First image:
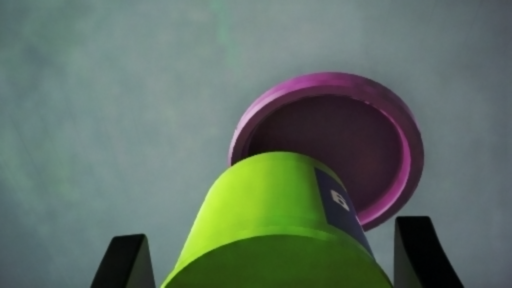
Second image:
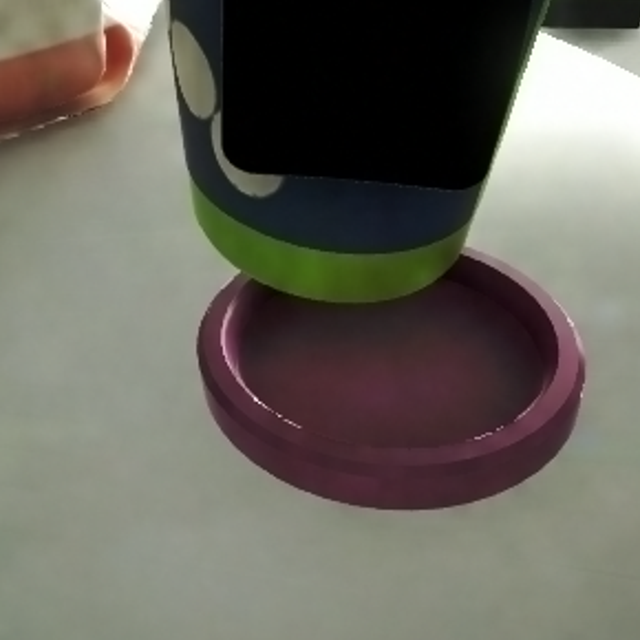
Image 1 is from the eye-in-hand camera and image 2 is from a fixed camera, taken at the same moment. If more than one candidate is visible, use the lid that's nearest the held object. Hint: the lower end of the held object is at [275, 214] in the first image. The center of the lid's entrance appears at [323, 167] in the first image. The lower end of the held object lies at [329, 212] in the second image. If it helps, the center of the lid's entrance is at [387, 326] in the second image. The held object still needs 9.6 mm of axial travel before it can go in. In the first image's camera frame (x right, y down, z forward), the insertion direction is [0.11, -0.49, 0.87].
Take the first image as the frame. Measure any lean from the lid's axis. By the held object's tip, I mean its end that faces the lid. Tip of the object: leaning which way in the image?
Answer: Left
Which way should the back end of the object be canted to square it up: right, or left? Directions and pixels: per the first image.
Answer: It should be canted left.
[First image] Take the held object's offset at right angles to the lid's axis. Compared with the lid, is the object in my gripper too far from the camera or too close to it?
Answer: It's too far from the camera.
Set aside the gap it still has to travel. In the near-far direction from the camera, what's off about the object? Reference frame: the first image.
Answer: It's too far from the camera.
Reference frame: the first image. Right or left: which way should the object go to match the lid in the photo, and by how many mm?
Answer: Right, 11 mm
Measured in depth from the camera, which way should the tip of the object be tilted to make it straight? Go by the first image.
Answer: Toward the camera
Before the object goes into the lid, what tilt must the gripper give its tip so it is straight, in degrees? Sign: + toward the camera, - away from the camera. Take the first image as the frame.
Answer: +8°
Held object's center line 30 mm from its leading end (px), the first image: [278, 284]
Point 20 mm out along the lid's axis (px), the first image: [322, 213]
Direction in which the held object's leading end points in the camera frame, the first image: [0.01, -0.37, 0.93]
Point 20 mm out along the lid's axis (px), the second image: [393, 180]
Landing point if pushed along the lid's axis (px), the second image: [330, 274]
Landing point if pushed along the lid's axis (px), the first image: [278, 193]
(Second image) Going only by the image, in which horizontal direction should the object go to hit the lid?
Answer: Rightward
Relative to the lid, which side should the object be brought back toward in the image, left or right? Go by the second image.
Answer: Right
